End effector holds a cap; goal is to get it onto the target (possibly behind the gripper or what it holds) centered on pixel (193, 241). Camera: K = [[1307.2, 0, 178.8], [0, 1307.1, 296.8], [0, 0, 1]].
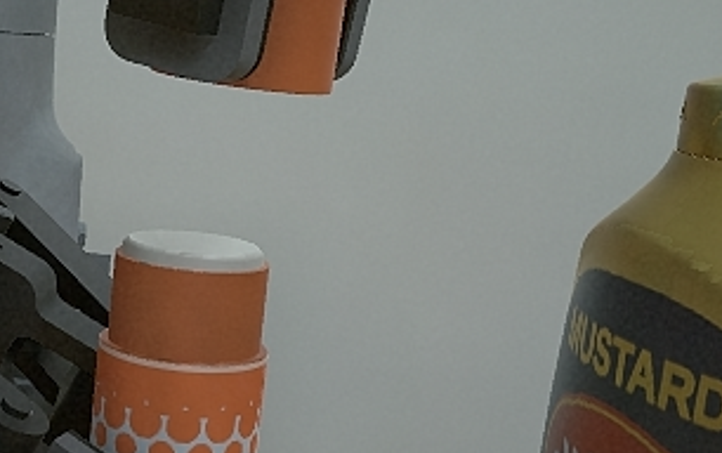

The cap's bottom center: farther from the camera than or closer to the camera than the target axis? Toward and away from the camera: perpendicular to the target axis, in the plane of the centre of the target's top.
Closer

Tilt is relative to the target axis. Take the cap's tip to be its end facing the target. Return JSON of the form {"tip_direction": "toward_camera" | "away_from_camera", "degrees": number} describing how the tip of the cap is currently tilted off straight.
{"tip_direction": "away_from_camera", "degrees": 2}

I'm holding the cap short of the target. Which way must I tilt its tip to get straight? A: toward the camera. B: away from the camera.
A

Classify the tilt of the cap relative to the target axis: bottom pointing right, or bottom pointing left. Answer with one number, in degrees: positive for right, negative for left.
-2
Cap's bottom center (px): (240, 80)
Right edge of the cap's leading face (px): (330, 93)
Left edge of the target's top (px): (122, 234)
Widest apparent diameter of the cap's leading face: 183 px
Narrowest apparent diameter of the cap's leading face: 13 px
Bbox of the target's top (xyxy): [122, 228, 263, 255]
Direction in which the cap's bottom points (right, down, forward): [-0.13, 0.96, 0.24]
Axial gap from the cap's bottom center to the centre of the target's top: 26.1 mm
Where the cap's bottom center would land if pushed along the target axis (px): (223, 252)
